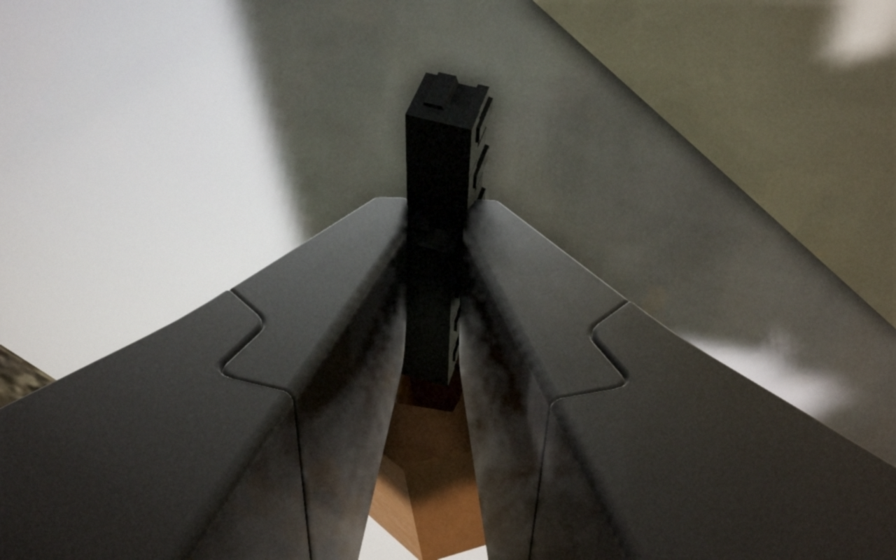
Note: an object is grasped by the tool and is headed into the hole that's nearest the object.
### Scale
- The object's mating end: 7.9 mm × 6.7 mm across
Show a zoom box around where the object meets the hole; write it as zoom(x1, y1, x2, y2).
zoom(280, 200, 570, 490)
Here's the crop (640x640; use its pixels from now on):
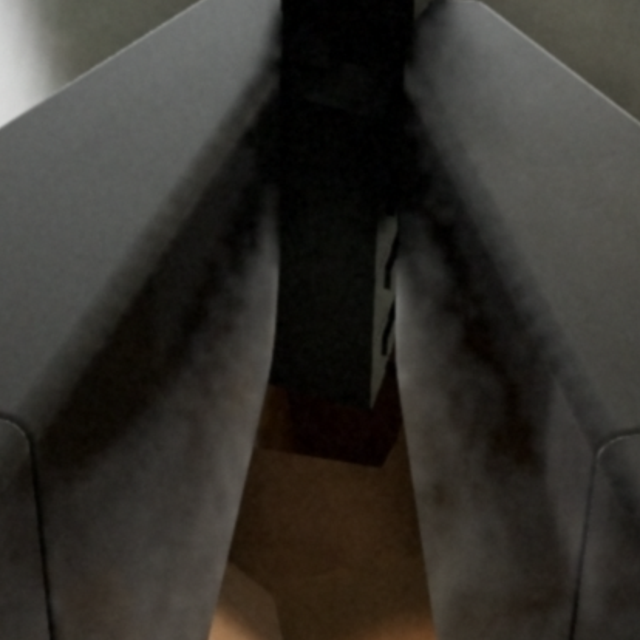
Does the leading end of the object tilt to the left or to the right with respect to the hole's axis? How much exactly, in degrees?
5 degrees left
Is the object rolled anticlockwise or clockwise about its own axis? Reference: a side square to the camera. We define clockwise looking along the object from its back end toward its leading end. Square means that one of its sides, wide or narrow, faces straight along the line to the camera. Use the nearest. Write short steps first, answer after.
Across its leading end, its midline runs from (277, 339) to (386, 370)
Square to the camera, that would run from (273, 354) to (389, 355)
So it's rolled about 17° clockwise
So: Clockwise
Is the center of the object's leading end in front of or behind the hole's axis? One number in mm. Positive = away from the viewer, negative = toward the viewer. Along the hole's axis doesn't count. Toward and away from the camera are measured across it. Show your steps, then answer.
Leading end at (331, 355), hole at (331, 404)
Gap along the axis ≈ 1.8 mm
Pushed straight in, it lands at (334, 373)
Its miss has a component of 30.4 px away from the viewer
Scale that way ≈ 13.12 px/mm
Offset = 30.4 / 13.12 = 2.3 mm
So: 2.3
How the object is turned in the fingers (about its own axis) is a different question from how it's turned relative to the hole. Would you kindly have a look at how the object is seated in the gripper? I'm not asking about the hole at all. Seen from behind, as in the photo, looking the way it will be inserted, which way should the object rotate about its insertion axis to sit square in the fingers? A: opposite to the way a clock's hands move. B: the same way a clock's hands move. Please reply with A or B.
A
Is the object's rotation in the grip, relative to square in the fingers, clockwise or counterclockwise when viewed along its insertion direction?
Clockwise
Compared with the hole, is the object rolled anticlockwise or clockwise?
Clockwise
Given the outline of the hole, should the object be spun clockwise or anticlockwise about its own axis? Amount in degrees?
4 degrees anticlockwise
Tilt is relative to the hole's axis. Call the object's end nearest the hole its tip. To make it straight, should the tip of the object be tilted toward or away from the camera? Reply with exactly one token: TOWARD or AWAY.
TOWARD
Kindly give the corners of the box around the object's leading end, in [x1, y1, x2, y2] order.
[258, 296, 402, 416]
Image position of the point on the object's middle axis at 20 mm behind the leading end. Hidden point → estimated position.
(334, 152)
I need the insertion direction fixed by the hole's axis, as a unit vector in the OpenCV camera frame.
[0.08, 0.68, 0.73]
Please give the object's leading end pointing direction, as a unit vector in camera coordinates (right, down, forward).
[-0.02, 0.61, 0.79]
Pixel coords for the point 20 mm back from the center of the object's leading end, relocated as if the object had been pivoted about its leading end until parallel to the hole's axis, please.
(298, 126)
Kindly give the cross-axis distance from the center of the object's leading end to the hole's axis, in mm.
2.4
